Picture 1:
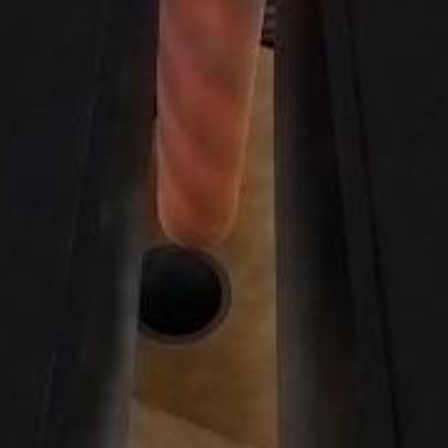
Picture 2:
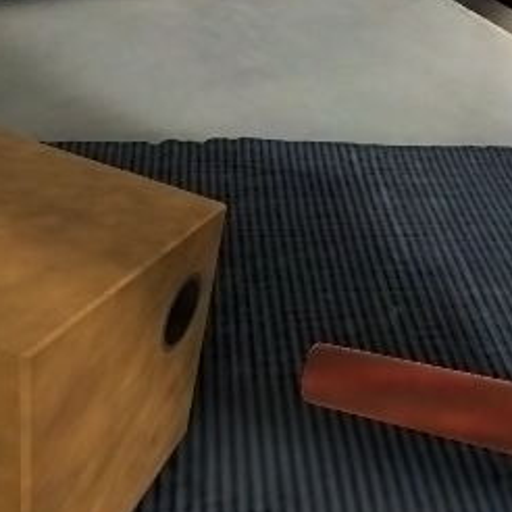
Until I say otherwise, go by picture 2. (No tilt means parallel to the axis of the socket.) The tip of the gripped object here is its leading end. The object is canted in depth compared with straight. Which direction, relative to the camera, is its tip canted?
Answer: Away from the camera
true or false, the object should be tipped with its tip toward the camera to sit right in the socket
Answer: true
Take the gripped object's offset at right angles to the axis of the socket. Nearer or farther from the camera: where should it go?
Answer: farther
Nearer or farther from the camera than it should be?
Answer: nearer
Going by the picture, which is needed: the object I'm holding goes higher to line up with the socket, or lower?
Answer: higher
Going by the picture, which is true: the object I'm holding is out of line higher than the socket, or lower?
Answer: lower
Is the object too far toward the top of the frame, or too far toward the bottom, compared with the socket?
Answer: Too far toward the bottom
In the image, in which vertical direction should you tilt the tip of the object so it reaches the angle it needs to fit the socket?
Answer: Up
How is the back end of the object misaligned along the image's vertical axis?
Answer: Tilted up
